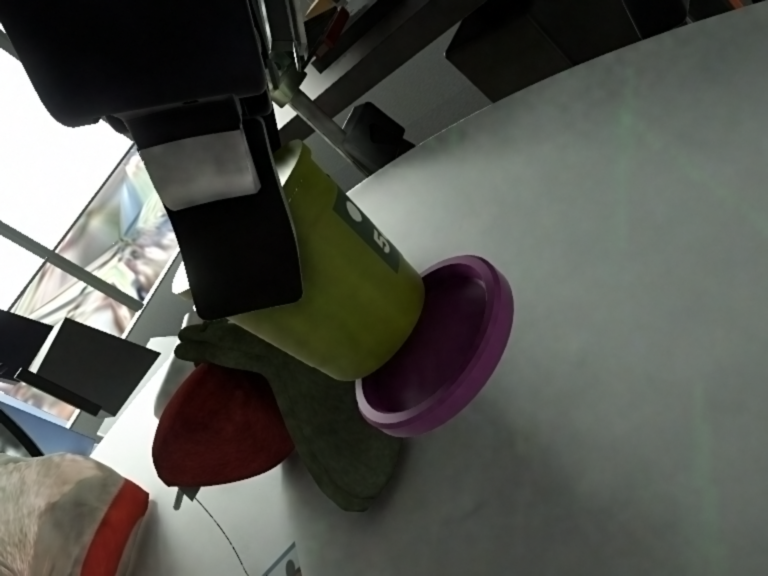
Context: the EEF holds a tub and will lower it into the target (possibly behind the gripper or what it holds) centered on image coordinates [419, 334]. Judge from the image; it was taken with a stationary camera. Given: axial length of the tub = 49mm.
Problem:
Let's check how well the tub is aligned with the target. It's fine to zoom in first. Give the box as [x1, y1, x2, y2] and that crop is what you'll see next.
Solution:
[240, 210, 540, 510]
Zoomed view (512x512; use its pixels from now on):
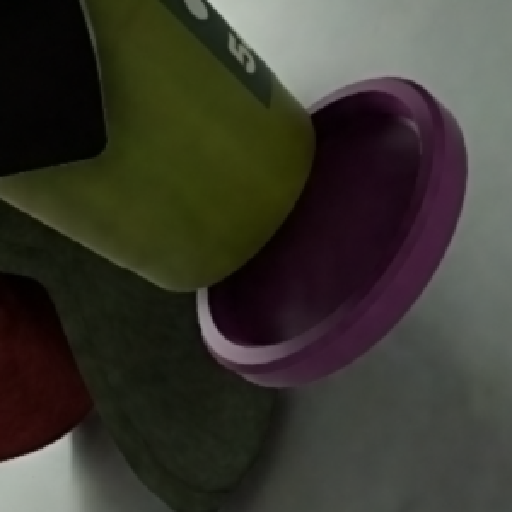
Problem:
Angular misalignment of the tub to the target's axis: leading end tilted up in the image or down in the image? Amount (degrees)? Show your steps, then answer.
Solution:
Leading end at (232, 196)
20 mm back along its center line: (143, 124)
If it were straight, that would be at (138, 130)
The difference has a component of 7.8 px up in the image
At about 6.48 px/mm, that's 7.8 / 6.48 = 1.2 mm
Its tail end leans asin(1.2 / 20) = 3° that way, so its leading end points down in the image
Answer: 3 degrees down
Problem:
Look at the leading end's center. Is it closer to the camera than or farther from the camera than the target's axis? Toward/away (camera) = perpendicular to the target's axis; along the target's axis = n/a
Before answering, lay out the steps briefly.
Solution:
Leading end at (232, 196), target at (306, 212)
Gap along the axis ≈ 2.4 mm
Pushed straight in, it lands at (243, 204)
Its miss has a component of 56.3 px farther from the camera
Scale that way ≈ 3.14 px/mm
Offset = 56.3 / 3.14 = 17.9 mm
Answer: Farther
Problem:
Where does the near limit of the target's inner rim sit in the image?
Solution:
(377, 260)
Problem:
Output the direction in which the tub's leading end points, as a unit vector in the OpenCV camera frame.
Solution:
[0.68, 0.59, 0.43]
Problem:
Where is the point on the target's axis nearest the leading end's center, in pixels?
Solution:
(295, 204)
